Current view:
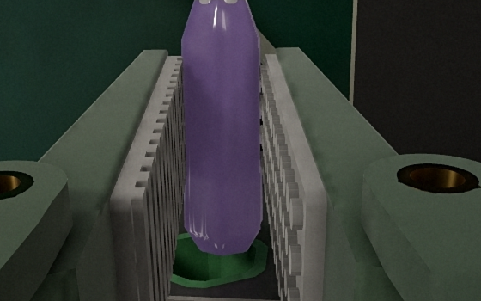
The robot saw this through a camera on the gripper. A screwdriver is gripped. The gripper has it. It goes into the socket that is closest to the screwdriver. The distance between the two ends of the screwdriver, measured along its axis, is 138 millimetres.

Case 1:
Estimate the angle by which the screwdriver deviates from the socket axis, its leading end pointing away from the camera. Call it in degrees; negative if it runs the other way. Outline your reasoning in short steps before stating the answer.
Leading end at (224, 246)
30 mm back along its center line: (222, 98)
If it were straight, that would be at (221, 101)
The difference has a component of 4.3 px away from the camera
At about 1.21 px/mm, that's 4.3 / 1.21 = 3.6 mm
Its rear end leans asin(3.6 / 30) = 7° that way, so its leading end points towards the camera
Answer: -7
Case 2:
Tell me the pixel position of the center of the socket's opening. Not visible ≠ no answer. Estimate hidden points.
(206, 255)
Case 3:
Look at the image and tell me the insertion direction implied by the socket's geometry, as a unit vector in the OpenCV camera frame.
[0.01, 0.93, 0.36]
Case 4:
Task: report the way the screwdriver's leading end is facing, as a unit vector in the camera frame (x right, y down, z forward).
[0.01, 0.97, 0.25]
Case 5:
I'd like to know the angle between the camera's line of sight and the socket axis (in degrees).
63
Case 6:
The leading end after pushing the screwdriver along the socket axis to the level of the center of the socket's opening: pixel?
(224, 257)
